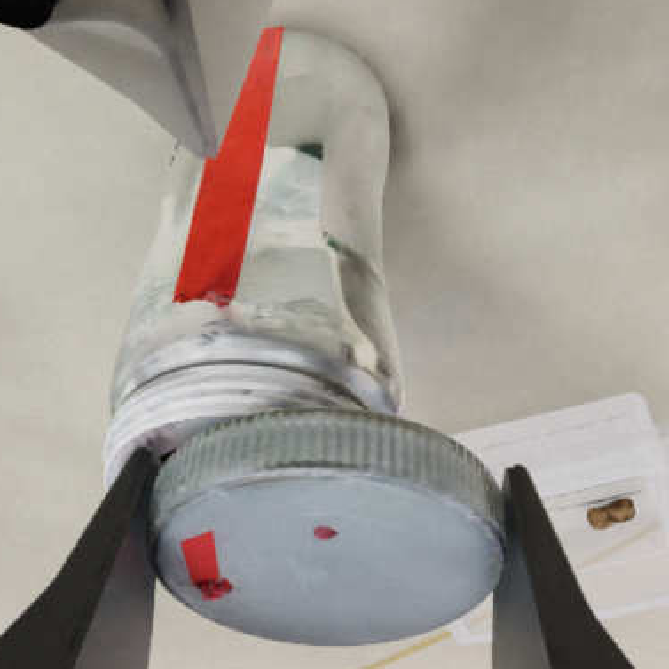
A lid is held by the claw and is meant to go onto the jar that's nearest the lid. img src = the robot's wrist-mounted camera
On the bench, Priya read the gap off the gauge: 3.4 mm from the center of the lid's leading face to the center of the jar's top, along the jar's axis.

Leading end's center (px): [327, 515]
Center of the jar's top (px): [245, 502]
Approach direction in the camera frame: [0.03, -0.65, 0.76]
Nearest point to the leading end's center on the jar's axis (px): [243, 521]
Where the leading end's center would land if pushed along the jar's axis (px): [328, 497]
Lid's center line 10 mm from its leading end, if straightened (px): [325, 573]
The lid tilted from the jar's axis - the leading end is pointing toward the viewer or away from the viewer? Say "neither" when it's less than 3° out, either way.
neither
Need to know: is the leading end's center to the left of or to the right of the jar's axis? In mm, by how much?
Right, 12.7 mm
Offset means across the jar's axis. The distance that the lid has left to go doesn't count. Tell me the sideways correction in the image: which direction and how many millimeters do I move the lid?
Left, 12.7 mm
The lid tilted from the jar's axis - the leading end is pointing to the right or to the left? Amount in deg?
0°
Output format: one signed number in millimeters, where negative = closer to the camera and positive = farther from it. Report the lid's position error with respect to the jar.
-3.4
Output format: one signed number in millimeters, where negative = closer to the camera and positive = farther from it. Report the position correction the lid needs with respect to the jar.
3.4
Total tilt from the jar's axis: 1°
